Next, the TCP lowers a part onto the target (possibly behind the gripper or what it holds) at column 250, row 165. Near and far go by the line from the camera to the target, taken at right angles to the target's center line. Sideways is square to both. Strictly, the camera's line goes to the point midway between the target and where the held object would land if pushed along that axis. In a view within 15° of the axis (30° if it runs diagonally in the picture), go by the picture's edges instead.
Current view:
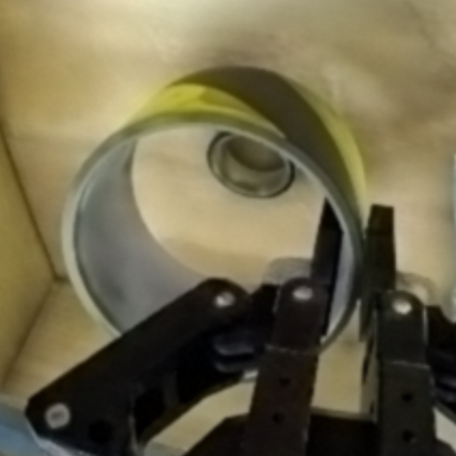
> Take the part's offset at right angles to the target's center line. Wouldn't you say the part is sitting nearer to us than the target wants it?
Yes
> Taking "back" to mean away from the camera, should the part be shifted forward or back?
back
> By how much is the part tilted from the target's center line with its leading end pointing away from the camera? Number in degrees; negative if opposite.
+21
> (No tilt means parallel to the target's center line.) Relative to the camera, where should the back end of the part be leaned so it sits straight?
Away from the camera
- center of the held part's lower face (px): (239, 188)
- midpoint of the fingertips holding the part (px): (354, 226)
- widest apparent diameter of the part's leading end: 247 px
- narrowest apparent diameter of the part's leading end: 223 px
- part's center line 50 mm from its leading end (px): (207, 260)
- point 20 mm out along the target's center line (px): (235, 202)
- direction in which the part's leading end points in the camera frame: [0.07, -0.46, 0.89]
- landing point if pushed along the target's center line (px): (254, 151)
